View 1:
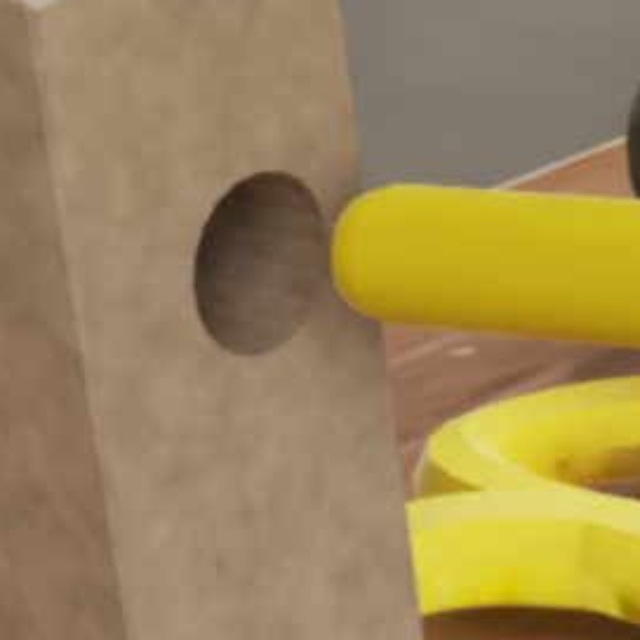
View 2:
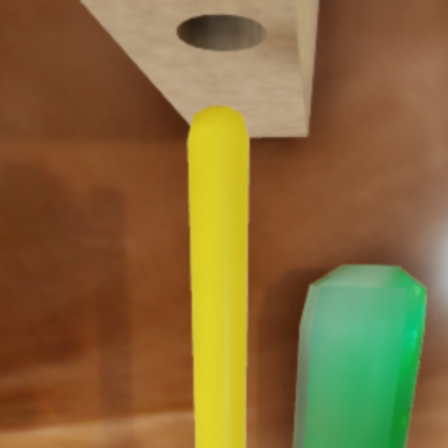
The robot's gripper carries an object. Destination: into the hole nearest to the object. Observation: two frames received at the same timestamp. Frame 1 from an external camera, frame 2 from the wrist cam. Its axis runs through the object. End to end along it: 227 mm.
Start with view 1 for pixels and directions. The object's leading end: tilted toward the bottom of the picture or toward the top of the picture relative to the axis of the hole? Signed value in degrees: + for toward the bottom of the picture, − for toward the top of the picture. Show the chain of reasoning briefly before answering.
Leading end at x=359, y=251
10 mm back along its center line: x=494, y=262
If it were straight, that would be at x=493, y=279
The difference has a component of 16.8 px toward the top of the picture
At about 18.14 px/mm, that's 16.8 / 18.14 = 0.9 mm
Its back end leans asin(0.9 / 10) = 5° that way, so its leading end points toward the bottom of the picture
Final answer: 5
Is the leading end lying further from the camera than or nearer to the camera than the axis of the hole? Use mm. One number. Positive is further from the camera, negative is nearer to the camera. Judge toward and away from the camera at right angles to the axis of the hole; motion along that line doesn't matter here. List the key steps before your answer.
View 1: leading end at x=359, y=251, hole at x=261, y=264
View 2: leading end at x=218, y=111, hole at x=221, y=34
Let g be the gap along the axis, d the offset away from view 1's camera, and s the offset downward in view 1
s ≈ -1.9 mm
In view 1 it looks 5.3 mm out along the axis: 0.74 g + 0.67 d = 5.3
In view 2 it looks -0.3 mm across the axis (right is positive): 0.95 d - 0.32 s = -0.3
Solving: g = 8.0 mm, d = -1.0 mm
Final answer: -1.0
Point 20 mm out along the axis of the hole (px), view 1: x=523, y=321
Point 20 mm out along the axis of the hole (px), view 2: x=218, y=221
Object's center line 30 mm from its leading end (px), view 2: x=217, y=358
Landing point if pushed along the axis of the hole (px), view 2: x=219, y=26
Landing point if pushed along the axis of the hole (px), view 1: x=257, y=229
